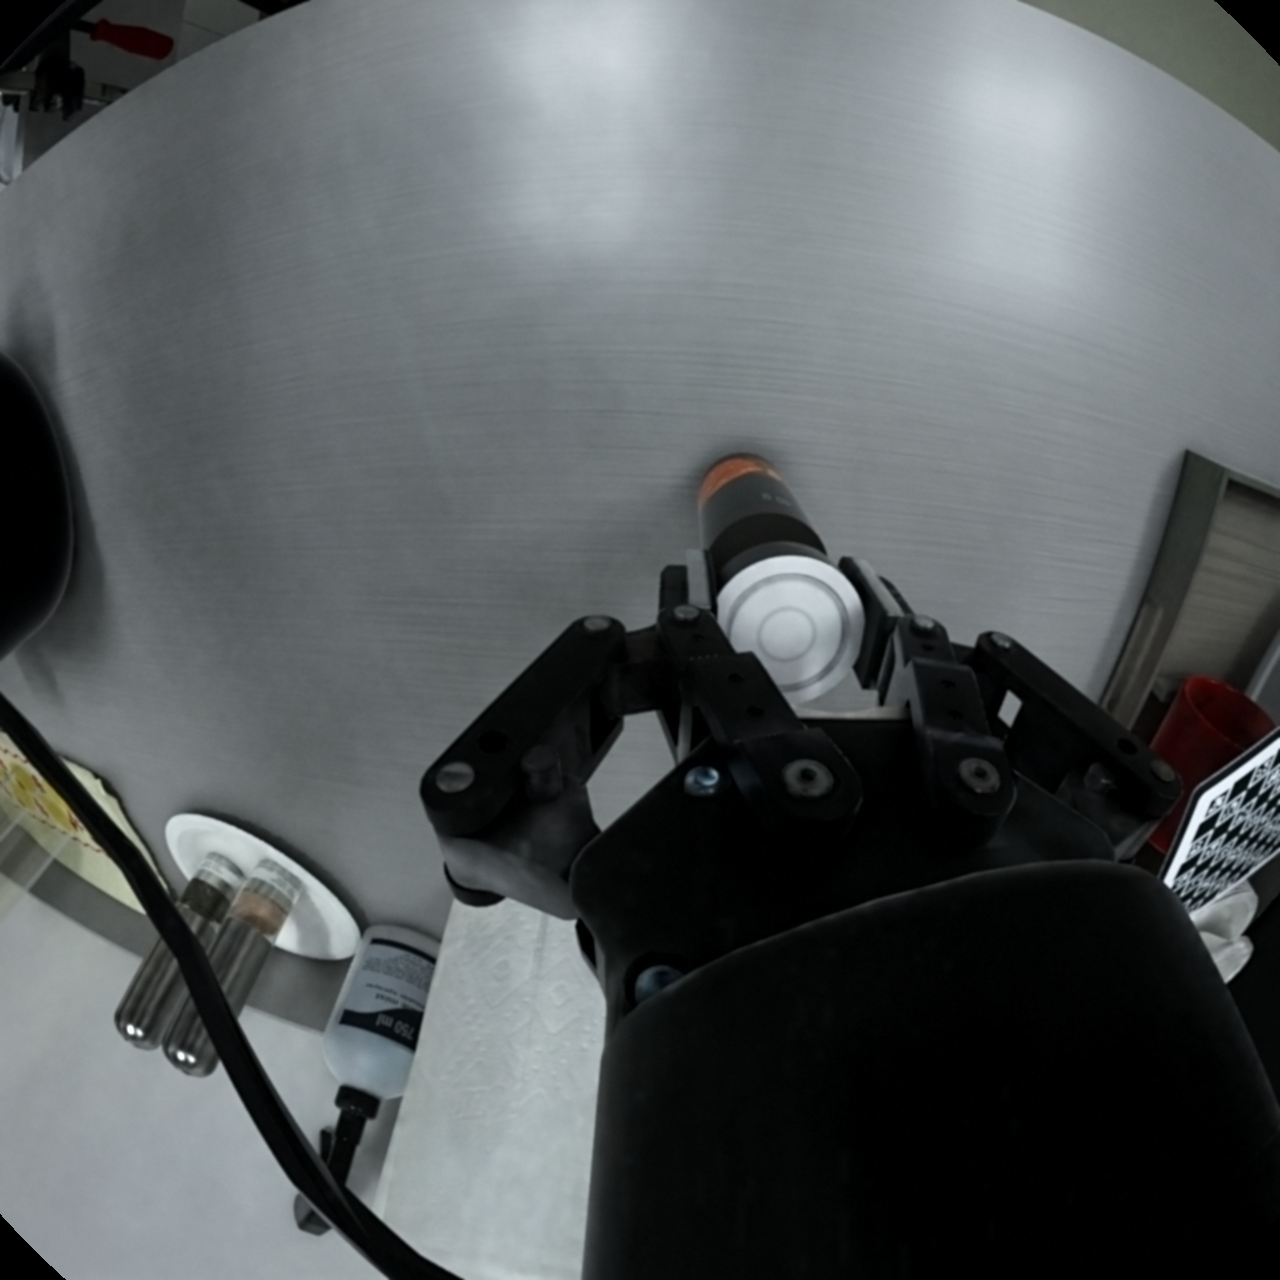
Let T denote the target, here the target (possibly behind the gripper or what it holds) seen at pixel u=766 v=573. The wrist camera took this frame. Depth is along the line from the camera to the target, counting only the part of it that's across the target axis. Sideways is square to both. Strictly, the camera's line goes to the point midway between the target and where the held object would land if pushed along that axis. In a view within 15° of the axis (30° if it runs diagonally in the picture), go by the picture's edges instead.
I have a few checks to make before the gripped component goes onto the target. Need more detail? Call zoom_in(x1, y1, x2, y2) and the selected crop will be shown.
zoom_in(620, 410, 940, 730)
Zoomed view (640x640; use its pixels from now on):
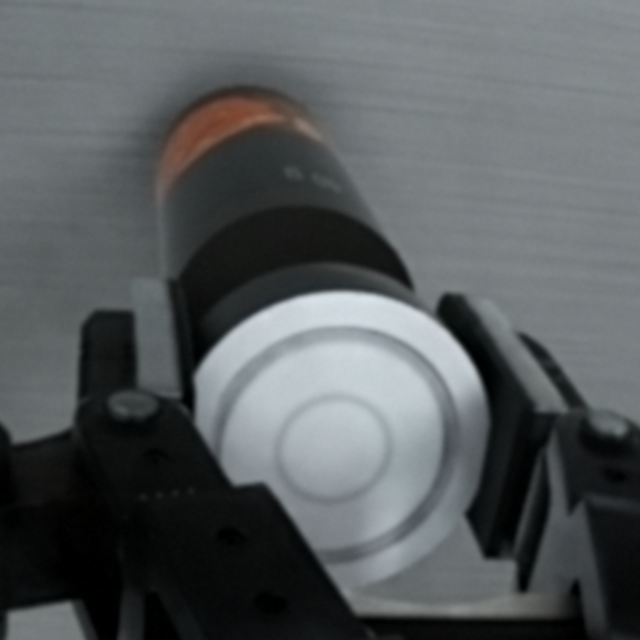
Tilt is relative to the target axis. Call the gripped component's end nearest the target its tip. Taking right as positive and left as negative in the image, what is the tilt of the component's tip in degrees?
-3°
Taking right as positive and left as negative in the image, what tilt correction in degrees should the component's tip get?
3°
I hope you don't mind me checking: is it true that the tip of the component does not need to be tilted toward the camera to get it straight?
No
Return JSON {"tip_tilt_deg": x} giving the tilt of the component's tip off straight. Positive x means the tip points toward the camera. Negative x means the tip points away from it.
{"tip_tilt_deg": -5}
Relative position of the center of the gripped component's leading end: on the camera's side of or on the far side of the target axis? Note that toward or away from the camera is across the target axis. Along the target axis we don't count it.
Camera's side
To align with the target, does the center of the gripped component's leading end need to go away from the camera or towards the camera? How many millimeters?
2.6 mm away
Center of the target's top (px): (293,327)
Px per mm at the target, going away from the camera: 5.7
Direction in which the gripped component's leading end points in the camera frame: [0.05, -0.42, 0.90]
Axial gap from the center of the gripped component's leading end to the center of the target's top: 32.1 mm
